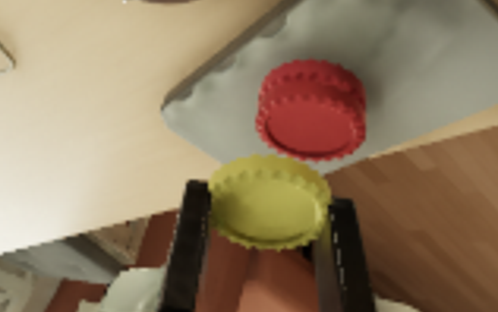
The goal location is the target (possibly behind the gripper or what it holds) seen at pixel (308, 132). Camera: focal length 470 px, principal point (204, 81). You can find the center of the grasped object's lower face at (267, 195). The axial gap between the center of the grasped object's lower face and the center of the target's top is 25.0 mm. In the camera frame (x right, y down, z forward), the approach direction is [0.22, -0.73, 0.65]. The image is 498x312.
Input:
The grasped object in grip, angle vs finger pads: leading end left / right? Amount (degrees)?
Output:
Hard to tell from this view: somewhere between 15° left and 16° right. A closer look or another angle would help.
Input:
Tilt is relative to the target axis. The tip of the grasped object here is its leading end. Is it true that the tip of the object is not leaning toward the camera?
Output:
Yes
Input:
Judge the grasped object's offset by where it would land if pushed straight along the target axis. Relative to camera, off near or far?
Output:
Near
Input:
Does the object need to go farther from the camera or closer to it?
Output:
Farther from the camera, by 3.9 mm.
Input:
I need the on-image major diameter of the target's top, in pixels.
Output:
111
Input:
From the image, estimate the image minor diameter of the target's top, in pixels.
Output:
65
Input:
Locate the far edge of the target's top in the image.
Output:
(304, 162)
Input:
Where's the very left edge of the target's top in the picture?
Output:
(254, 124)
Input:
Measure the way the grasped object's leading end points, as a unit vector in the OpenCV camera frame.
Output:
[0.12, -0.62, 0.78]
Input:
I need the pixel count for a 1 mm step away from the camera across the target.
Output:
2.1
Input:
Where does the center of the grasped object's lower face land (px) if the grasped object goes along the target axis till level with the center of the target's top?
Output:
(278, 119)
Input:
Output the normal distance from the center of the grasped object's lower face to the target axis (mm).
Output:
9.9
